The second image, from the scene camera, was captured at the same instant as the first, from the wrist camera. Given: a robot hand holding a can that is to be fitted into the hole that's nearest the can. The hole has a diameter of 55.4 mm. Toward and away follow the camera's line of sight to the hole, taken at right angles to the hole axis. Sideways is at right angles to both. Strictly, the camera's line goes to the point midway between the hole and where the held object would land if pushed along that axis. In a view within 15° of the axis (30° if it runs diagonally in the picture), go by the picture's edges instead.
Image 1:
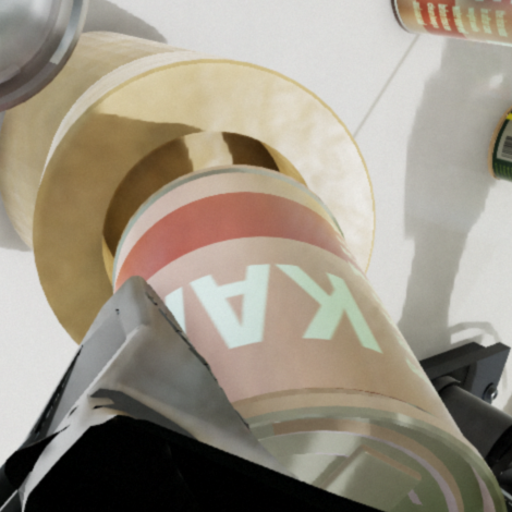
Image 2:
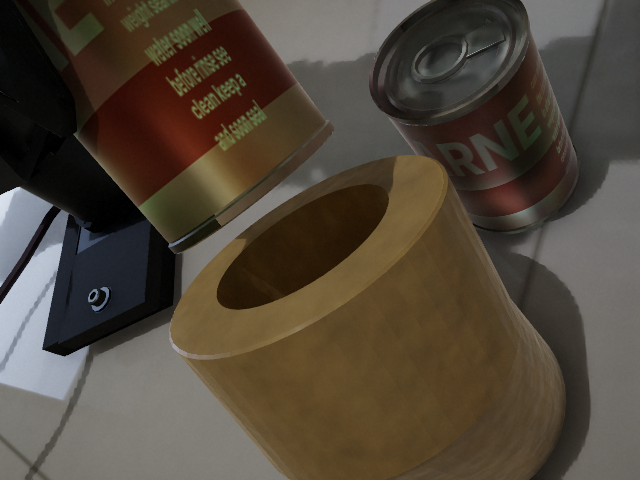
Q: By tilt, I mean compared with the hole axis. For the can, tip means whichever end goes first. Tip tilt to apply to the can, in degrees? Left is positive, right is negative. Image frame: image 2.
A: +5°
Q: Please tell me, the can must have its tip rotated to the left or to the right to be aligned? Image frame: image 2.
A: To the left.
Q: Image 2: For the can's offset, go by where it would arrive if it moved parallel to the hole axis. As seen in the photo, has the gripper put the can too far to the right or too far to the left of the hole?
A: It has put it too far to the left.
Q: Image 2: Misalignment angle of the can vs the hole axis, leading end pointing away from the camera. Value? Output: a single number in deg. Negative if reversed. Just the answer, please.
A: -8
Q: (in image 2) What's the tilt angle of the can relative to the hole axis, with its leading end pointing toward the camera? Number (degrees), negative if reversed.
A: 8
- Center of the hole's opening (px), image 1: (214, 243)
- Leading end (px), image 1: (232, 277)
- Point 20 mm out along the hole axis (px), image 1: (230, 269)
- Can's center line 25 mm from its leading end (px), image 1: (245, 336)
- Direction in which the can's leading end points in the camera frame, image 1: [-0.13, -0.49, 0.86]
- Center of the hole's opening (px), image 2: (299, 241)
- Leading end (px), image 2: (254, 189)
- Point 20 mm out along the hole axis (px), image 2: (261, 182)
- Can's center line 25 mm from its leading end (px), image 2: (193, 112)
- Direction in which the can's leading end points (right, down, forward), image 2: [0.60, 0.76, 0.24]
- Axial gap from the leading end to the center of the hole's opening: 1.94 cm
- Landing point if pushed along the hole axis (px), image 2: (292, 246)
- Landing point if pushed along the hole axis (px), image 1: (217, 251)
